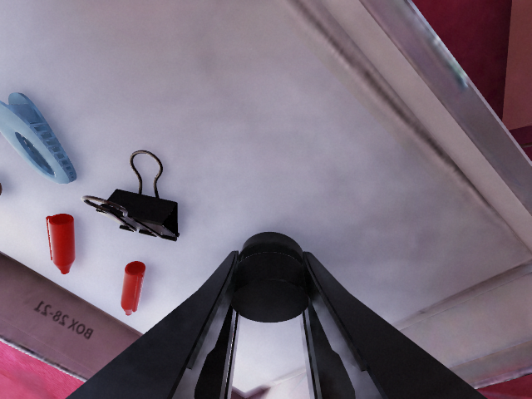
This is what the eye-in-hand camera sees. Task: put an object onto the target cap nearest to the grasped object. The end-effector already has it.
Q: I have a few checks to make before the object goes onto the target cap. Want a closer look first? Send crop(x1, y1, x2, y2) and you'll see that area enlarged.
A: crop(200, 210, 320, 330)
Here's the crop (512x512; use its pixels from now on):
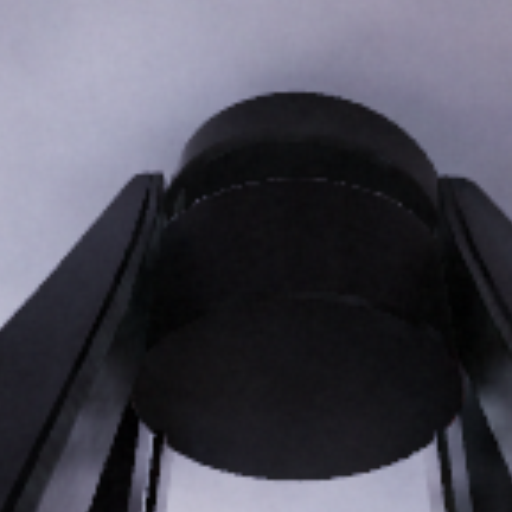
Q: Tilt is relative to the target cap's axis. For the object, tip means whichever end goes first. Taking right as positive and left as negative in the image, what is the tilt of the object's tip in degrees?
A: -8°
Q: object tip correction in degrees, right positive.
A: 8
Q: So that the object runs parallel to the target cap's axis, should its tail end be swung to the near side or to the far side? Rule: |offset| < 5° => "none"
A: near side
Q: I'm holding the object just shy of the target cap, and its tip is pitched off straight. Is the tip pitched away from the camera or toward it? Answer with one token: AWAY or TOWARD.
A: TOWARD
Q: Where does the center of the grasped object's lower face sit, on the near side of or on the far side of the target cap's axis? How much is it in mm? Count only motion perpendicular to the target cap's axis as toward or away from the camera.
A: far side, 0.3 mm
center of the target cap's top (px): (299,249)
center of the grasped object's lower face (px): (295,278)
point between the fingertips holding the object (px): (294,225)
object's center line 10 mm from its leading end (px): (297,369)
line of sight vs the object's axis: 54°
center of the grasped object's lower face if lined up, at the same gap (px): (295,276)
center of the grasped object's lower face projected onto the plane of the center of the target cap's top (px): (300,251)
